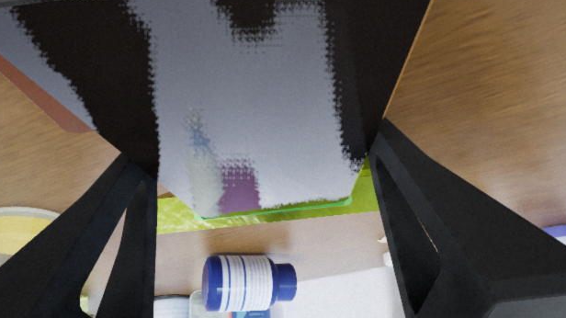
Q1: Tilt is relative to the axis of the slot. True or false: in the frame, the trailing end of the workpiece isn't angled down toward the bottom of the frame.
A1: True
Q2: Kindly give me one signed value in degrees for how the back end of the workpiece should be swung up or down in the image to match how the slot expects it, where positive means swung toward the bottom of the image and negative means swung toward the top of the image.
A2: +21°
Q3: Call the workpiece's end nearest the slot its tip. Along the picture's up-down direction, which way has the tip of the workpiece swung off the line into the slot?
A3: Downward
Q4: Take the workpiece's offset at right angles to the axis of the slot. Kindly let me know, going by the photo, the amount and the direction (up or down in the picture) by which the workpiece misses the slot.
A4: Up, 1 mm
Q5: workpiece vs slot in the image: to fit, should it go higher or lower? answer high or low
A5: low
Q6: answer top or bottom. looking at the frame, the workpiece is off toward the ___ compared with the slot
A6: top
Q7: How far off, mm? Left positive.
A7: -2 mm
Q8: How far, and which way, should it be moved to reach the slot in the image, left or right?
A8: 2 mm left
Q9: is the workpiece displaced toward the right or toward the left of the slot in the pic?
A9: toward the right
